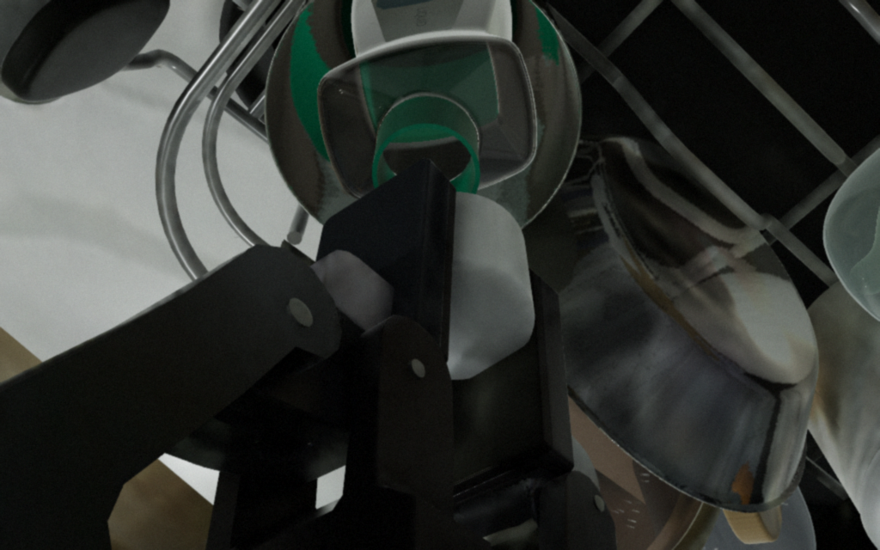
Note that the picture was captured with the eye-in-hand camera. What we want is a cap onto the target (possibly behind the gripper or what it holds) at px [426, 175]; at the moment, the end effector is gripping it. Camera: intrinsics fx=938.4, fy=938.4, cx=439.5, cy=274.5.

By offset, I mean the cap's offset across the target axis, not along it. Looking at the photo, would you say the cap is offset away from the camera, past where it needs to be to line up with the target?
Yes

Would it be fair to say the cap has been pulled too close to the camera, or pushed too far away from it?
pushed

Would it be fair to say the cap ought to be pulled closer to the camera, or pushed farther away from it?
pulled

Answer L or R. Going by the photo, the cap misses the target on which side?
R

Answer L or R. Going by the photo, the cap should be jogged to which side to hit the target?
L

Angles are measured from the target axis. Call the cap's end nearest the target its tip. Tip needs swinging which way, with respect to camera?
Away from the camera.
